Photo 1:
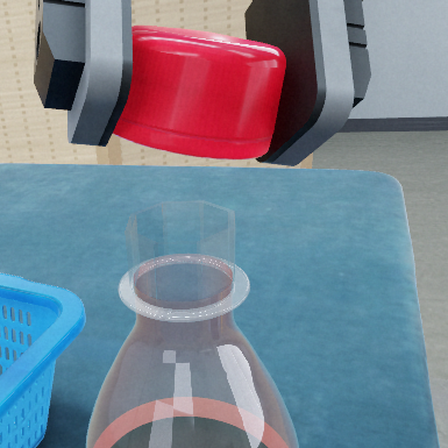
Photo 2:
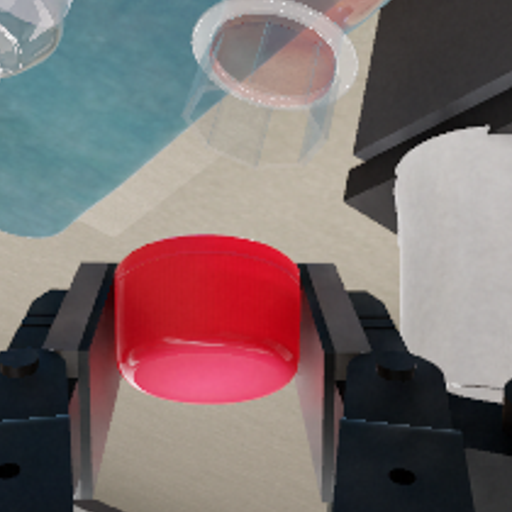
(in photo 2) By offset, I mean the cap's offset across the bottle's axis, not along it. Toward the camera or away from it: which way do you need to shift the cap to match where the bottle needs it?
Toward
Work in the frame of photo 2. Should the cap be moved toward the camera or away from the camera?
toward the camera
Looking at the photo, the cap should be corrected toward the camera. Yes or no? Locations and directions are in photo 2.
Yes
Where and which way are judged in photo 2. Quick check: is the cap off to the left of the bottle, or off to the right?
It's off to the left.
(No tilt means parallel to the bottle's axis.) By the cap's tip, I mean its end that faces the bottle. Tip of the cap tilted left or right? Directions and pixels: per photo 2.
Left
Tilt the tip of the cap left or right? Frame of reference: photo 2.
Right
